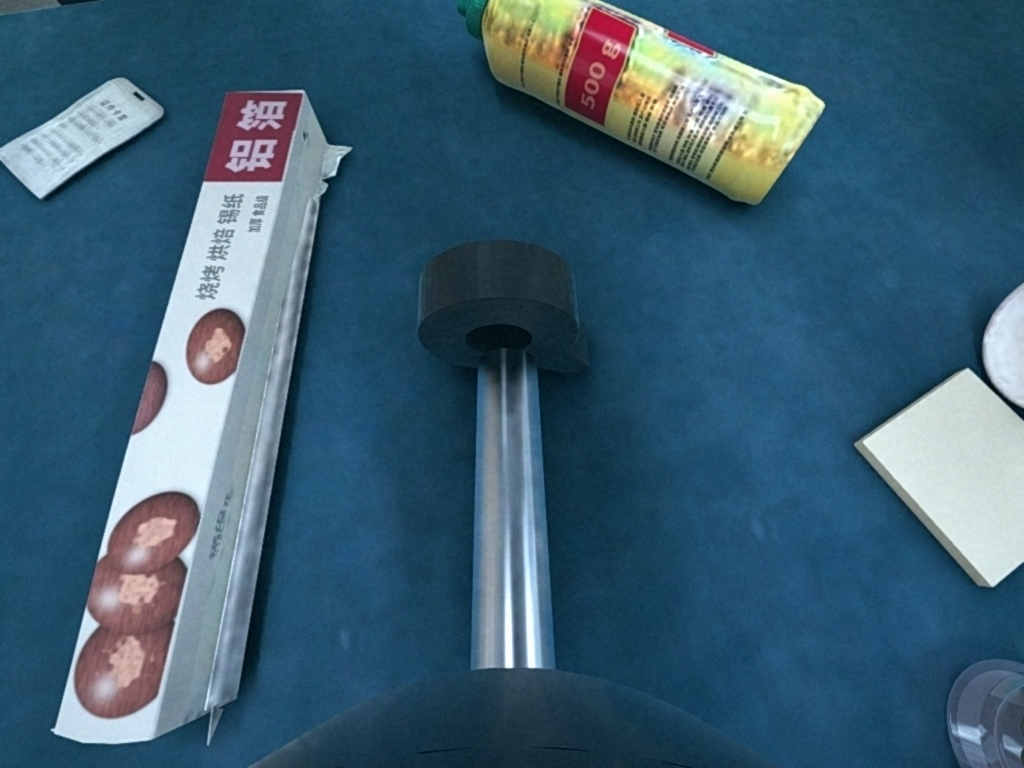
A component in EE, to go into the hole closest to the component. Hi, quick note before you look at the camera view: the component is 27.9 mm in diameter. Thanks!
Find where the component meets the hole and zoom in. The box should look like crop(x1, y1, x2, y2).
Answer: crop(340, 230, 640, 530)
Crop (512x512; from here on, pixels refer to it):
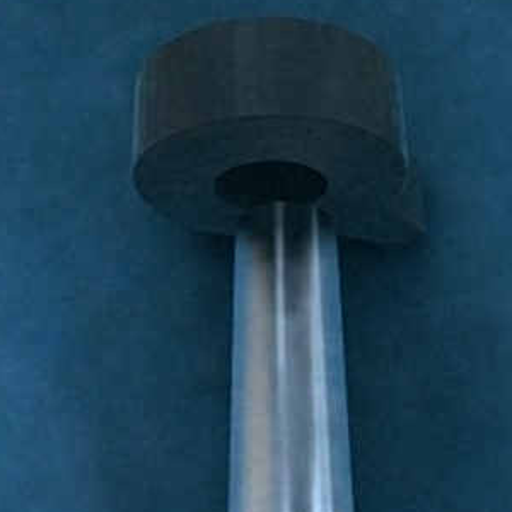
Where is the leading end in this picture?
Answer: x=285, y=230
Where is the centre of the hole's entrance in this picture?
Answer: x=271, y=187
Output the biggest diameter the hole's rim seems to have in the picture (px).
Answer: 115 px
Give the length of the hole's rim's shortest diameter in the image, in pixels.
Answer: 50 px
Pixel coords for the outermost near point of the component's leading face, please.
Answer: x=285, y=200
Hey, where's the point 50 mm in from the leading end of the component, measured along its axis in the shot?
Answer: x=288, y=397
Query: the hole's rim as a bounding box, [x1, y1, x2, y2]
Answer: [213, 160, 328, 210]
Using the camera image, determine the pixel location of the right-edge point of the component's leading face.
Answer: x=335, y=229
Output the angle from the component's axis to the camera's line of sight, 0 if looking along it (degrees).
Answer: 54.9°
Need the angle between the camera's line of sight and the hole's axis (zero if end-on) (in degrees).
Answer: 64.5°
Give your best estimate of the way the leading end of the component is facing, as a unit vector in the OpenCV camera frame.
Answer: [-0.02, -0.84, 0.54]
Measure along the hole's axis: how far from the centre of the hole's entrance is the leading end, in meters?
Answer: 0.006 m
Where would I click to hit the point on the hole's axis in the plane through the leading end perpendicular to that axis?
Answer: x=271, y=207
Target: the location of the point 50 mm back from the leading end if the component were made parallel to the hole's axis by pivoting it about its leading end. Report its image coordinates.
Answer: x=291, y=410
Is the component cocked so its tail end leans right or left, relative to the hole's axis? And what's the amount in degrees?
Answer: Left, 0.7°
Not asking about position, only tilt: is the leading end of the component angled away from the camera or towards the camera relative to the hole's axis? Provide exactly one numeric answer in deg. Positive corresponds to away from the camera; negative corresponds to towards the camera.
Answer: 12.8
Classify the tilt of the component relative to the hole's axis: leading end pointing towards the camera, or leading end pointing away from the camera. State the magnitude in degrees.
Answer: Away, 12.8°
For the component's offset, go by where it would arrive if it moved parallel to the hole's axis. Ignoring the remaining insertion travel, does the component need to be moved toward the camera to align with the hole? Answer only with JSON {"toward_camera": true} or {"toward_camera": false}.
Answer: {"toward_camera": true}
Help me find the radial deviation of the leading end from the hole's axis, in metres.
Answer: 0.016 m
